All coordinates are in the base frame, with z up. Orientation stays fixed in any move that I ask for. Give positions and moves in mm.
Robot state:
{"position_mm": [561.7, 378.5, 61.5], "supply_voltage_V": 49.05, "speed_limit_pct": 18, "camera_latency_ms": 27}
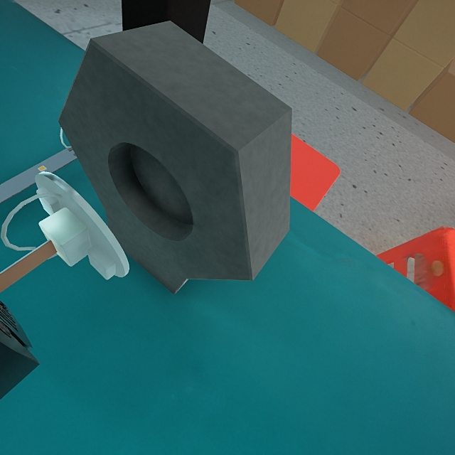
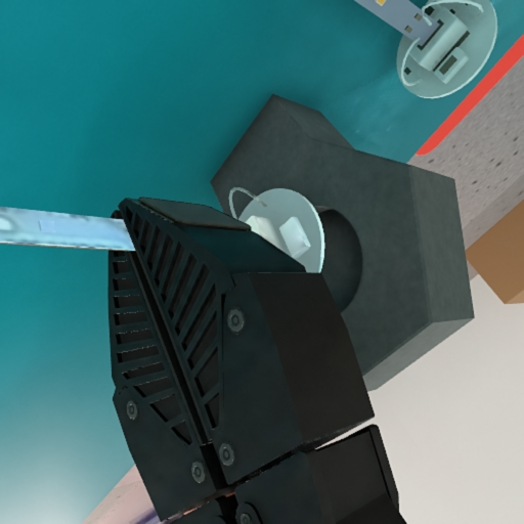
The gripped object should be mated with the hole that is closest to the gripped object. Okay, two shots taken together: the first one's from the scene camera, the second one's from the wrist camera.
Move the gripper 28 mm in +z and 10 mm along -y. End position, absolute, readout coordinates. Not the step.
[561.7, 368.5, 89.5]
